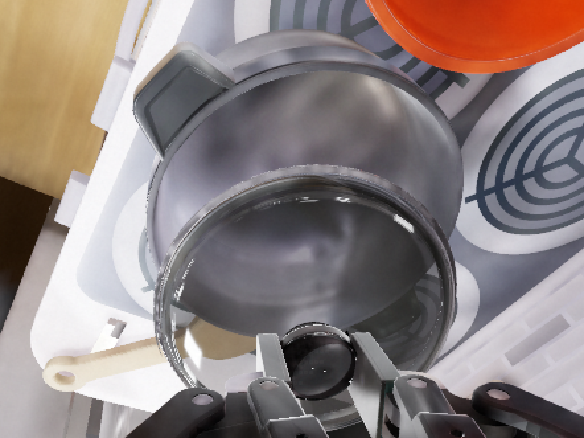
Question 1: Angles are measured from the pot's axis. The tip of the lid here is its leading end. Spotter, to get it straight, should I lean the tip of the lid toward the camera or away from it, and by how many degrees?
Toward the camera, 13°
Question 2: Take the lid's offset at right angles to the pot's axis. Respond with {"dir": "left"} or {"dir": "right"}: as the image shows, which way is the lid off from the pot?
{"dir": "left"}
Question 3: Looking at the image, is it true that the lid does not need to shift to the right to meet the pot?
No
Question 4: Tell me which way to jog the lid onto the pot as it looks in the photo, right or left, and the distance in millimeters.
Right, 8.1 millimeters
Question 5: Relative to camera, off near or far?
Far
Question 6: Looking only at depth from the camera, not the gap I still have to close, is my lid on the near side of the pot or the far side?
It's on the far side.
